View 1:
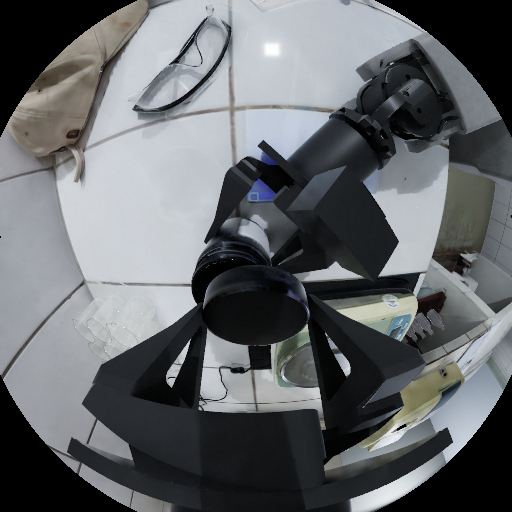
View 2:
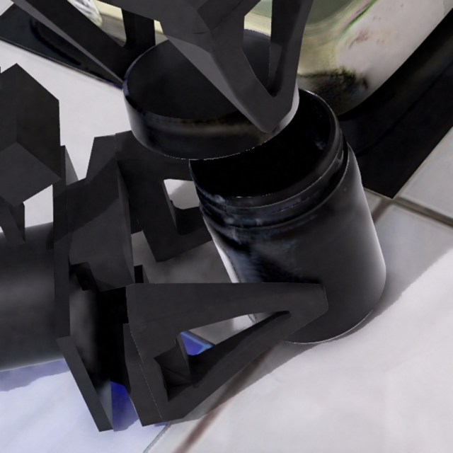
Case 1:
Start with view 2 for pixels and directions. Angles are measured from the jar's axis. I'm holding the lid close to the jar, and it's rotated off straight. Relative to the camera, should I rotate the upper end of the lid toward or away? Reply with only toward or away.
toward

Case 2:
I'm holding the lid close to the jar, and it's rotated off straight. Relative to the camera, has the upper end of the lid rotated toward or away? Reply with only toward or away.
away

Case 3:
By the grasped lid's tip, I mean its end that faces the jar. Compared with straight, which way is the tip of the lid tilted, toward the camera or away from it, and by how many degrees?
Toward the camera, 8°

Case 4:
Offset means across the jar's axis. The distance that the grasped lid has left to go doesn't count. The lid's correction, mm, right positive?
12.4 mm

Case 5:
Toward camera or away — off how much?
13.5 mm away from the camera.

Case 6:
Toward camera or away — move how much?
13.5 mm toward the camera.

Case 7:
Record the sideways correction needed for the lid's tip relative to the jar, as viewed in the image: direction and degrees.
Right, 9°

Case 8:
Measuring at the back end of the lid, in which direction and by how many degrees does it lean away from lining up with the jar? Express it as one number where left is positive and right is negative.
-9°
